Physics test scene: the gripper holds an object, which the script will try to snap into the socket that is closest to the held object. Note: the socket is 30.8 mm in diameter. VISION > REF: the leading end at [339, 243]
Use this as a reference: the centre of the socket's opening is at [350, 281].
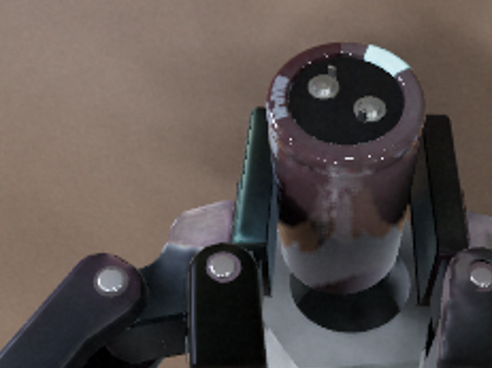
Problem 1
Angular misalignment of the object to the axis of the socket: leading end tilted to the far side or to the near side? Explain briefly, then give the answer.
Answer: If it were straight, the object would be seen about 35° from end-on
It's seen about 26° from end-on
Its rear end leans 35 - 26 = 9° to the near side, so its leading end points to the far side
=> Far side
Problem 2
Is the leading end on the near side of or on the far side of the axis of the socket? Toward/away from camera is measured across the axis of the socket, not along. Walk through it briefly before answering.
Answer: Leading end at [339, 243], socket at [350, 281]
Gap along the axis ≈ 9.7 mm
Pushed straight in, it lands at [339, 263]
Its miss has a component of 17.8 px to the far side
Scale that way ≈ 3.13 px/mm
Offset = 17.8 / 3.13 = 5.7 mm
=> Far side
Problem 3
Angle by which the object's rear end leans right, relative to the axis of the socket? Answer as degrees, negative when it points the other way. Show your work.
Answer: Leading end at [339, 243]
50 mm back along its center line: [345, 129]
If it were straight, that would be at [344, 102]
The difference has a component of 2.3 px right
At about 5.1 px/mm, that's 2.3 / 5.1 = 0.5 mm
Its rear end leans asin(0.5 / 50) = 1° that way, so its leading end points left
=> 1
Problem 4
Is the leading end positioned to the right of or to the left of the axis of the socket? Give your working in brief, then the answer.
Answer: Leading end at [339, 243], socket at [350, 281]
Gap along the axis ≈ 9.7 mm
Pushed straight in, it lands at [339, 263]
Its miss has a component of 11.5 px left
Scale that way ≈ 3.88 px/mm
Offset = 11.5 / 3.88 = 3.0 mm
=> Left
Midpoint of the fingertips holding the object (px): [343, 135]
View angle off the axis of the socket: 31 degrees
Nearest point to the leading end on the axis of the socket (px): [351, 262]
